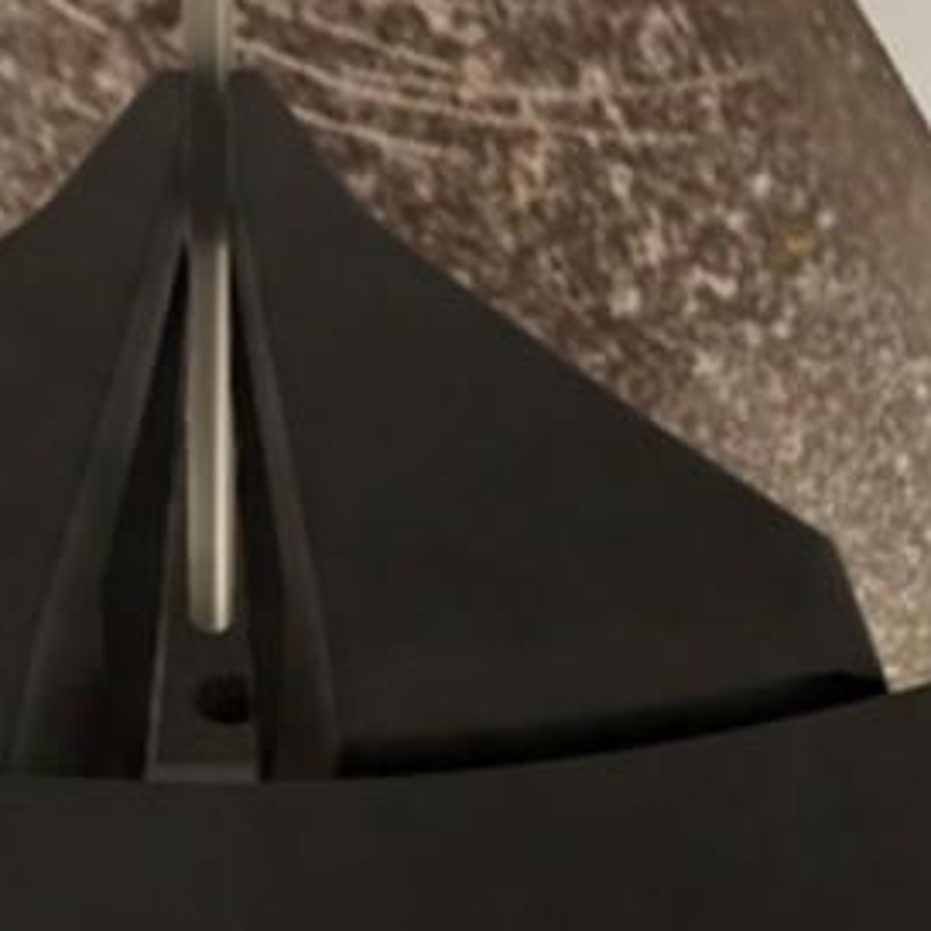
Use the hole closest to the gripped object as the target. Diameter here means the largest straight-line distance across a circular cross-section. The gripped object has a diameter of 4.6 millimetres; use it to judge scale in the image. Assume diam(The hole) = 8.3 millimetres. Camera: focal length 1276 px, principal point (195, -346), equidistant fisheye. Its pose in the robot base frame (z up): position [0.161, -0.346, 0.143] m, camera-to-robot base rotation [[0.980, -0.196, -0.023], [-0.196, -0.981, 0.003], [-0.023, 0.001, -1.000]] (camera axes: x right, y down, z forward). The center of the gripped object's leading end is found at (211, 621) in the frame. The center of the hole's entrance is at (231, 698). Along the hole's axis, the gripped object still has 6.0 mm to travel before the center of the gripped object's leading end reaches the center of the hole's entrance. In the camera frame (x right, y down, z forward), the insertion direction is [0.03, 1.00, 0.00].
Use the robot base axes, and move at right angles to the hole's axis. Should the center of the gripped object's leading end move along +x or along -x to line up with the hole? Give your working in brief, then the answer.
Move right ≈ 1.8 mm, along [0.99, -0.17, -0.02]
Move farther from the camera ≈ -6.7 mm, along [-0.02, 0.00, -1.00]
x: 1.8 × 0.99 + -6.7 × -0.02 = 1.9 mm
So: +x

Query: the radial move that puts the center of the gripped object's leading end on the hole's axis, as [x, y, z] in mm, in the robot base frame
[2.0, -0.3, 6.7]

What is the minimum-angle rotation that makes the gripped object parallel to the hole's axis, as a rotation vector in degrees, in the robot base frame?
[-1, 0, 1]

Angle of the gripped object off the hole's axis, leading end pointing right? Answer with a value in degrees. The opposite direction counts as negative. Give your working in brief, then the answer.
Leading end at (211, 621)
50 mm back along its center line: (209, 233)
If it were straight, that would be at (199, 231)
The difference has a component of 10.0 px right
At about 11.0 px/mm, that's 10.0 / 11.0 = 0.9 mm
Its rear end leans asin(0.9 / 50) = 1° that way, so its leading end points left
So: -1

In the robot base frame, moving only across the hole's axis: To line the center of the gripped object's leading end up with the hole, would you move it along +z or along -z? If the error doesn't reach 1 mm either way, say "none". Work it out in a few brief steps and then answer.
Move right ≈ 1.8 mm, along [0.99, -0.17, -0.02]
Move farther from the camera ≈ -6.7 mm, along [-0.02, 0.00, -1.00]
z: 1.8 × -0.02 + -6.7 × -1.0 = 6.7 mm
So: +z

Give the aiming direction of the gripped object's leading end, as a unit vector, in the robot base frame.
[-0.19, -0.98, -0.01]

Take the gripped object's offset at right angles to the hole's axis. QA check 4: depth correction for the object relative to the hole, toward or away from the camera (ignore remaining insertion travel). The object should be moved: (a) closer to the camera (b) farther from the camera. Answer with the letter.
a

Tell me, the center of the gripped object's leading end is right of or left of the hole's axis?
Left

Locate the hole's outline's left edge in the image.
(191, 699)

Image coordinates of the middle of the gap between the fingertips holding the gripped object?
(209, 124)

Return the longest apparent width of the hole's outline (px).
78 px

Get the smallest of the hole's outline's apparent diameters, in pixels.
51 px

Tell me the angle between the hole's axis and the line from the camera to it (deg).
43°

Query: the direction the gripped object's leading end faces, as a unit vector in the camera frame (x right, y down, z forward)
[0.01, 1.00, 0.01]

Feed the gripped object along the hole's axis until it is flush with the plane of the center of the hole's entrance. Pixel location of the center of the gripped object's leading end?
(212, 658)
